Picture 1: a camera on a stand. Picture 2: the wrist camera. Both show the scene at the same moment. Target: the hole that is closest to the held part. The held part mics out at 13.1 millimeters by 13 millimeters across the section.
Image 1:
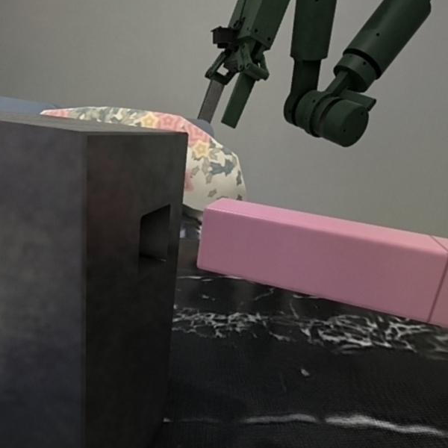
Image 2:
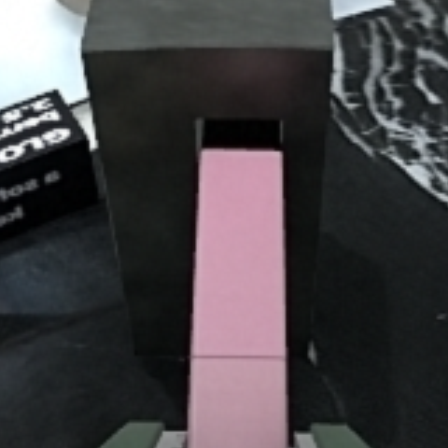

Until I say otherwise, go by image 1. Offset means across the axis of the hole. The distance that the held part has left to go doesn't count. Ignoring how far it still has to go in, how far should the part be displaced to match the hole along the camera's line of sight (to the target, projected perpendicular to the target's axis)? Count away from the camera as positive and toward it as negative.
+1.0 mm
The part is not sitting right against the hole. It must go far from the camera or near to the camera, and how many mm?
Far from the camera, by 1.0 mm.
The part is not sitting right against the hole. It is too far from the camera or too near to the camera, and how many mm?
Too near to the camera, by 1.0 mm.
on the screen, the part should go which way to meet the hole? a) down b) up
a
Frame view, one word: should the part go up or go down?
down
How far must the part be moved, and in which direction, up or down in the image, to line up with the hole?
4.7 mm down
